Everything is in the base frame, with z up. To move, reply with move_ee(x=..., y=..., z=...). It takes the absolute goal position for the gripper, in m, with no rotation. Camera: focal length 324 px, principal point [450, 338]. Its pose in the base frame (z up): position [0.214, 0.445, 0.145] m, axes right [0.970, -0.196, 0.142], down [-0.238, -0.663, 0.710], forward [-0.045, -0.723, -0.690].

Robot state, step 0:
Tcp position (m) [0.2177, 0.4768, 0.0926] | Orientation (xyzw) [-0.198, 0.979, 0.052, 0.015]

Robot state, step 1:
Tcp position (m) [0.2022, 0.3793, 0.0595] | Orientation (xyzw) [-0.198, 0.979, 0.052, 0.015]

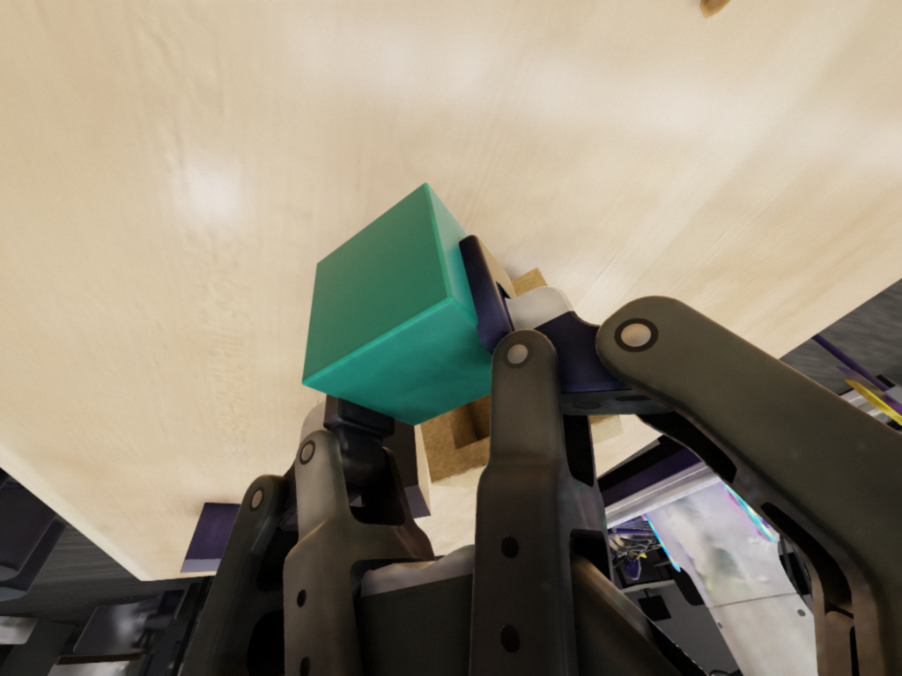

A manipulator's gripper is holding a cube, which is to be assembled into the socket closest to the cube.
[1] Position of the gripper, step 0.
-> [0.2177, 0.4768, 0.0926]

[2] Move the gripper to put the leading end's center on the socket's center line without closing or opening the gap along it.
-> move_ee(x=0.2026, y=0.3790, z=0.0615)

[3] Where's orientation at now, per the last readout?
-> [-0.198, 0.979, 0.052, 0.015]
